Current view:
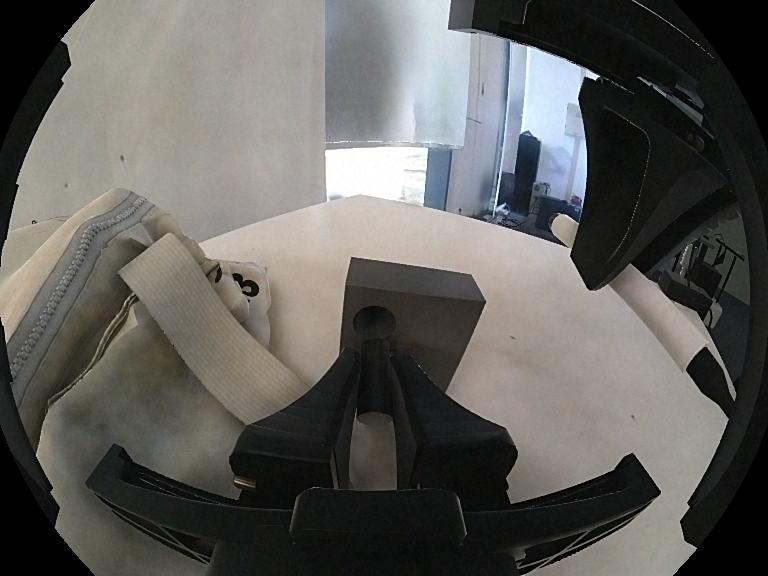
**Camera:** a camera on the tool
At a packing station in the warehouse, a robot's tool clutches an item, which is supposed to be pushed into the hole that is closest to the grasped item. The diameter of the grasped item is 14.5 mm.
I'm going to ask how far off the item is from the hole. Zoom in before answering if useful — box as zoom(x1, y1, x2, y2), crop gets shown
zoom(320, 290, 490, 460)
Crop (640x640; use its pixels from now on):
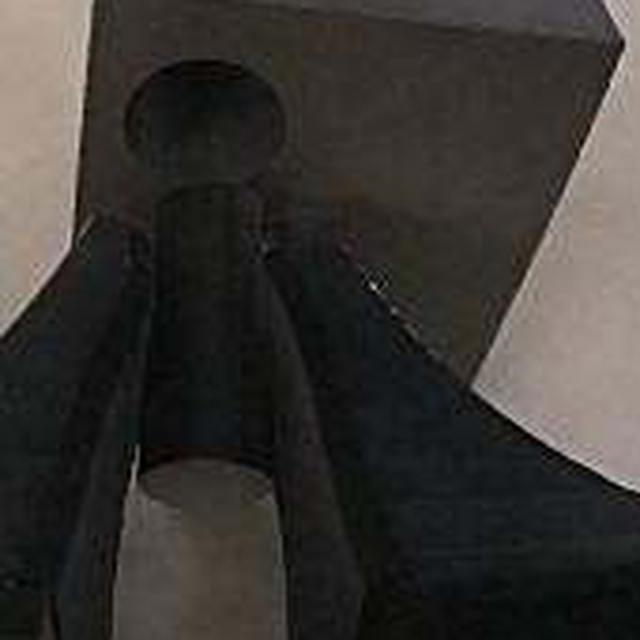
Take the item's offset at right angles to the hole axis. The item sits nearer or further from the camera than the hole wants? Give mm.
Further, 11.3 mm.
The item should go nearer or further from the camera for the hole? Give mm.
Nearer, 11.3 mm.
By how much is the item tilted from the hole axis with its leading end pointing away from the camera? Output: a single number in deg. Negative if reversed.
-9
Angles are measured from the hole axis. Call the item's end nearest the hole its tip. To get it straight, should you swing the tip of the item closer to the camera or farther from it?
farther
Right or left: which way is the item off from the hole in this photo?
It's off to the right.
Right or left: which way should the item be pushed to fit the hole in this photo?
It should be pushed to the left.
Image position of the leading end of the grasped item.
(210, 218)
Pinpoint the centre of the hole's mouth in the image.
(205, 127)
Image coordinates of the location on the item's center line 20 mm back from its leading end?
(207, 360)
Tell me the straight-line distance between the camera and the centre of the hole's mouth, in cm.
12.4 cm
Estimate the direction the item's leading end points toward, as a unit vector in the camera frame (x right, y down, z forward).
[0.00, -0.64, 0.77]
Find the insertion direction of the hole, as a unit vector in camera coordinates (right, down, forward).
[-0.01, -0.52, 0.86]
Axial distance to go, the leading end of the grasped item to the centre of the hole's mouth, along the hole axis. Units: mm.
3.5 mm
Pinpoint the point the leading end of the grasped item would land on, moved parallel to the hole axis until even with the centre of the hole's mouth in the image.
(211, 198)
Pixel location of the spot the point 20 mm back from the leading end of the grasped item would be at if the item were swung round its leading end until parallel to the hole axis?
(208, 344)
